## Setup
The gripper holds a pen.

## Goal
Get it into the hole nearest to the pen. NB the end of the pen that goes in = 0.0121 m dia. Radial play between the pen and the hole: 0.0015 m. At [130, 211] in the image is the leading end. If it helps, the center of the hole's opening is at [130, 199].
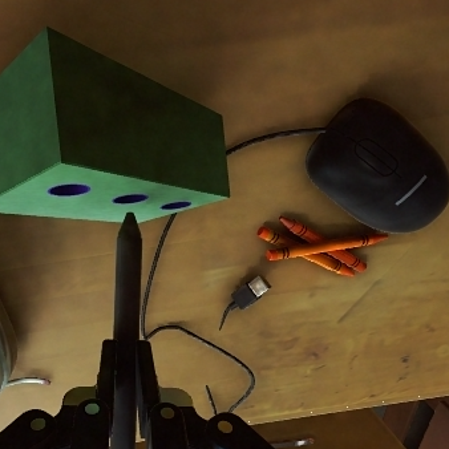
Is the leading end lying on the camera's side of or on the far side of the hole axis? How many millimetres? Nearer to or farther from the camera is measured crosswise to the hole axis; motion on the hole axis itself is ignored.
Unclear from this view: somewhere between 9.0 mm to the camera's side and 2.0 mm to the far side. I'd look again from closer, or from another side.

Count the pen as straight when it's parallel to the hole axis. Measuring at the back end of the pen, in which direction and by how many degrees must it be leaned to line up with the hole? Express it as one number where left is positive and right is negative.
-8°
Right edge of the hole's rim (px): [146, 197]

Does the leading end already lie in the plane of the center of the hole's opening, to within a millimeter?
No
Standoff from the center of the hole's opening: 5.6 mm
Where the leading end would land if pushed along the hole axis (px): [129, 199]
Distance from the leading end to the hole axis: 0.7 mm
